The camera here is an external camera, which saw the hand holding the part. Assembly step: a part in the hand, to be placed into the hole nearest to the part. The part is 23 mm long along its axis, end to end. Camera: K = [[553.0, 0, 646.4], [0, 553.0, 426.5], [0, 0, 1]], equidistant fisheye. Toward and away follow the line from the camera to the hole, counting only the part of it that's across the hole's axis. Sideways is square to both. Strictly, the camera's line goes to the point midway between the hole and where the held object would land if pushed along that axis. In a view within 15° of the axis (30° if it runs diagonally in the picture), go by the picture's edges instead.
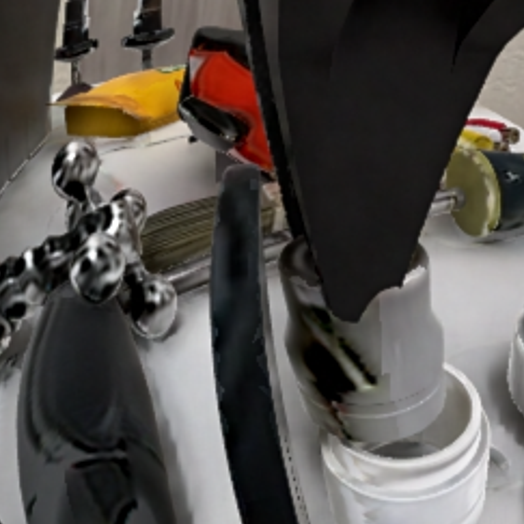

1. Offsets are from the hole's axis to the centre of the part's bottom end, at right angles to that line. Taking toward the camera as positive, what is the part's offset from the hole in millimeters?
1.6 mm
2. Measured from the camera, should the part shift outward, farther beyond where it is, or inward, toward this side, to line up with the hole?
Outward
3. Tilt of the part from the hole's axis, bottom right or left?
right
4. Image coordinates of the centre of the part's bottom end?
[372, 396]
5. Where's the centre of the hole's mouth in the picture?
[402, 403]
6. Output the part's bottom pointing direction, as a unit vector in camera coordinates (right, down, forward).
[-0.25, 0.70, 0.67]
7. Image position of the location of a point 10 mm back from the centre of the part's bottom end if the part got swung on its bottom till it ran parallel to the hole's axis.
[372, 336]
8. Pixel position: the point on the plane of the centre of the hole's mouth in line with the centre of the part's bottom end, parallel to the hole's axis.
[373, 411]
